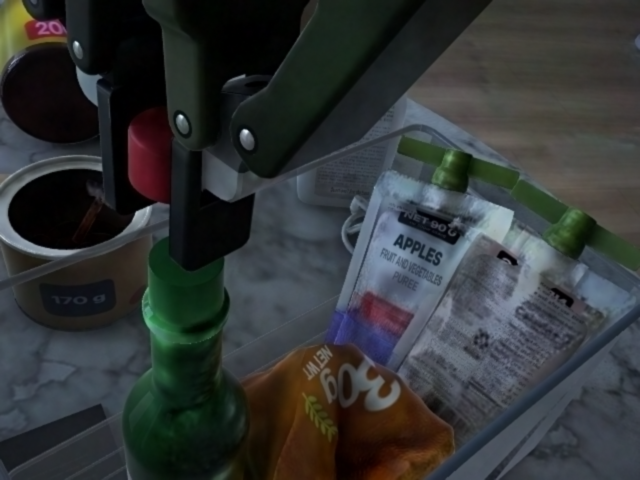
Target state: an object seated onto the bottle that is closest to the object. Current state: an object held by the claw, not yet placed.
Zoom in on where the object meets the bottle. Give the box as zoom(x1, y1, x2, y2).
zoom(90, 130, 290, 330)
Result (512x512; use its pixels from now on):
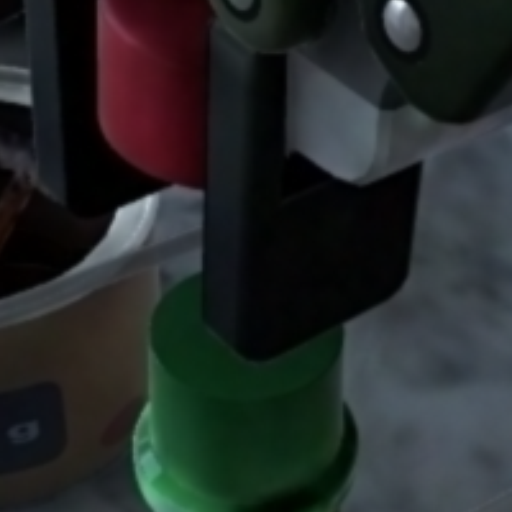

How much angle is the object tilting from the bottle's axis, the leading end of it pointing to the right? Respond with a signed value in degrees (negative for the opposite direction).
-3

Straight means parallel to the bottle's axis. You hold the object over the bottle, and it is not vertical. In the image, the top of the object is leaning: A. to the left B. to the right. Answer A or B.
B

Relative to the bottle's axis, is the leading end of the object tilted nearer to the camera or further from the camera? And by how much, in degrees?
3° nearer

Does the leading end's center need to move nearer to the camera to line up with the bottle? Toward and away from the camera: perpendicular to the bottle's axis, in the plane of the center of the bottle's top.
Yes

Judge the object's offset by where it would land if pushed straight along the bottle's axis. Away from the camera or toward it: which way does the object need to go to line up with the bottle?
toward

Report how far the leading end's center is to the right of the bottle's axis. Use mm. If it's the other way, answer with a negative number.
-2.2

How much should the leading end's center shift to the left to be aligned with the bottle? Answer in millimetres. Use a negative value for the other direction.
-2.2
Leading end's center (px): (225,120)
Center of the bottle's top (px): (247,328)
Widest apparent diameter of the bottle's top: 198 px
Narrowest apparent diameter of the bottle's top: 138 px
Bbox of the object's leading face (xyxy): [98, 53, 347, 194]
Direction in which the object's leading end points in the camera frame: [-0.19, 0.75, 0.63]
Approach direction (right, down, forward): [-0.14, 0.72, 0.68]
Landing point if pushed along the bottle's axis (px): (227,315)
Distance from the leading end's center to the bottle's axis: 3.0 mm
